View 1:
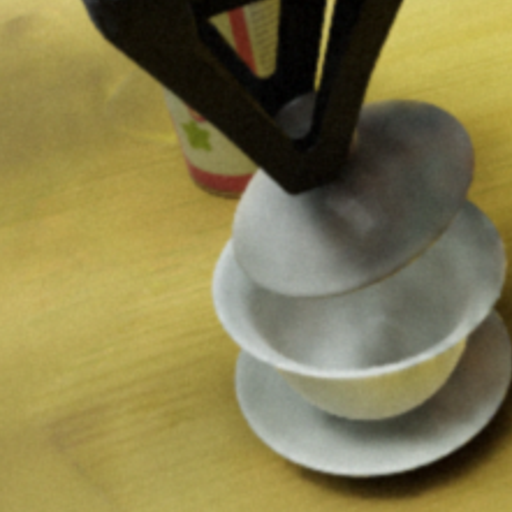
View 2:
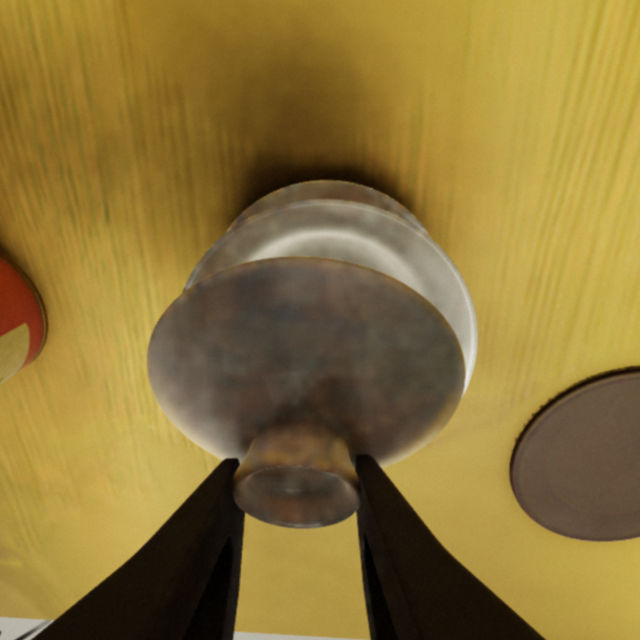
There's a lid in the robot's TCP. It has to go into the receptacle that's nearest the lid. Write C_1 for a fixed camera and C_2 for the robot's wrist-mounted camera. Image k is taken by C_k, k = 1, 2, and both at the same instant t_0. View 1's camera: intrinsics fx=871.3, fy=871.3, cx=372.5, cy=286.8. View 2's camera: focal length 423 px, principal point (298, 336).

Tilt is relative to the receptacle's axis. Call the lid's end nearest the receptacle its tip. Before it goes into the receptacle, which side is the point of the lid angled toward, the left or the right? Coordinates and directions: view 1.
It's angled toward the right.
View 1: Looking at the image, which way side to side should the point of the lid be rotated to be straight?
Left
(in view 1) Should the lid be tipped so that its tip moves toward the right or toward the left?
Its tip should move toward the left.
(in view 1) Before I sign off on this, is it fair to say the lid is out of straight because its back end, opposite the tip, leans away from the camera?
No
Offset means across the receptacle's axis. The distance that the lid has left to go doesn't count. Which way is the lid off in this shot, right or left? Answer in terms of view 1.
It's off to the right.
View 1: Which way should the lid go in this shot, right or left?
It should go left.
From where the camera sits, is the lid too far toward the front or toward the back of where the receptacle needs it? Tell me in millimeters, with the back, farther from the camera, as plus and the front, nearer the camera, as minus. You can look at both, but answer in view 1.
+4.7 mm
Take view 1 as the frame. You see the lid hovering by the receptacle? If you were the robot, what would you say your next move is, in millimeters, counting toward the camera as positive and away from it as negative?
+4.7 mm
